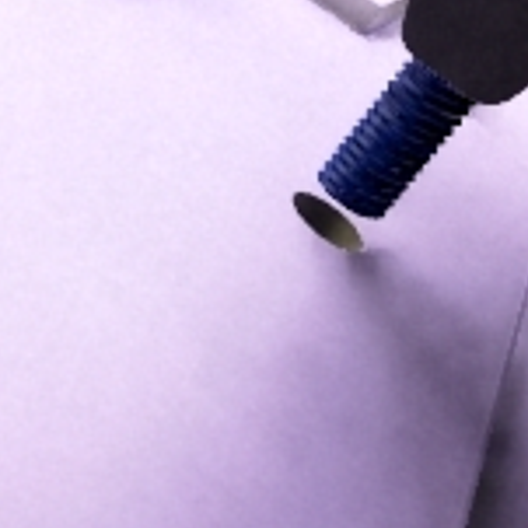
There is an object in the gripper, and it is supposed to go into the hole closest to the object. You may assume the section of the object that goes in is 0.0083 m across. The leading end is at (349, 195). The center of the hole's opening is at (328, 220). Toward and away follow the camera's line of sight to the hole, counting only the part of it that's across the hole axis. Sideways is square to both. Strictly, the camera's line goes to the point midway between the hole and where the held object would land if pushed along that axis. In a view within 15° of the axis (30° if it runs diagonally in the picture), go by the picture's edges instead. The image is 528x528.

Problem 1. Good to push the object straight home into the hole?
Yes. It's lined up and straight, so push it straight in.
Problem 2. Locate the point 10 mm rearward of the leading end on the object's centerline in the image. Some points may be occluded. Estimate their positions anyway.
(405, 126)
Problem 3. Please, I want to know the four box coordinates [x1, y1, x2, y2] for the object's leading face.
[316, 169, 382, 222]
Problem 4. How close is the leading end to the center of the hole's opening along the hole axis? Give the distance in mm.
3.9 mm
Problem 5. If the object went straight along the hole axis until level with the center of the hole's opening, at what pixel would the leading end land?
(328, 220)
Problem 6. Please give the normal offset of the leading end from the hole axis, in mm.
0.2
